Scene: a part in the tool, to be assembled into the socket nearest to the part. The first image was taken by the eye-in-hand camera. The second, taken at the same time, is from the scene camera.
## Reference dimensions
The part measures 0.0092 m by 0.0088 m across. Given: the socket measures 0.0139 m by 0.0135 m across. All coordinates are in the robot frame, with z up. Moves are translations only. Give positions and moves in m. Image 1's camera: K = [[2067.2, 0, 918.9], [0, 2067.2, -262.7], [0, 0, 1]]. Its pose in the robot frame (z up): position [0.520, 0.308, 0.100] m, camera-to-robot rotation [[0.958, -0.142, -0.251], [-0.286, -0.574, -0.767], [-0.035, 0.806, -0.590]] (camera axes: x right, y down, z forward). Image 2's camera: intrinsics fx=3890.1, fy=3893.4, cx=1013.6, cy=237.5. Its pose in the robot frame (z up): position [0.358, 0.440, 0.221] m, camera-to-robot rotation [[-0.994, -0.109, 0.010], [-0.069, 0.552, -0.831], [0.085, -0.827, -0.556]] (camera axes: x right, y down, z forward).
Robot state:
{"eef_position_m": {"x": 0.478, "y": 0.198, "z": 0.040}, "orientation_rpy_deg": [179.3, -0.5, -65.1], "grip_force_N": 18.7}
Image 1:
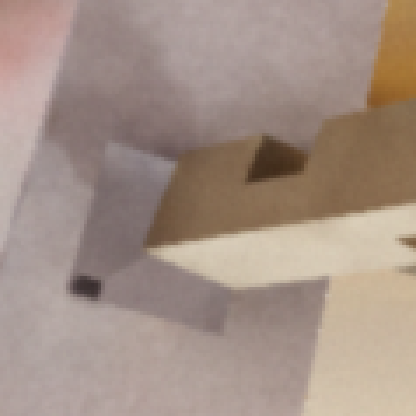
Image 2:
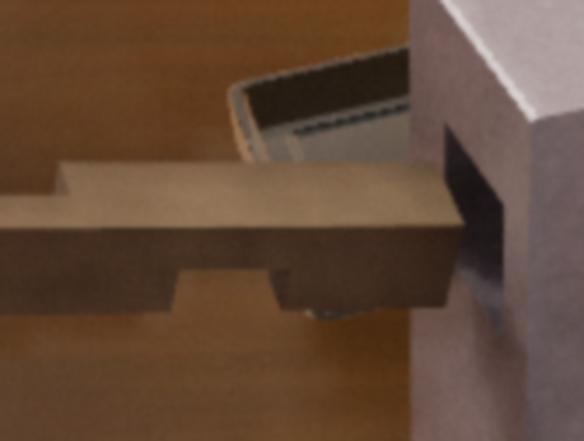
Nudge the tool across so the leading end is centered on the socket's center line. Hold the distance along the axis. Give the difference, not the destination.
{"x": -0.001, "y": 0.002, "z": 0.002}
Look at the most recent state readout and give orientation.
[179.3, -0.5, -65.1]
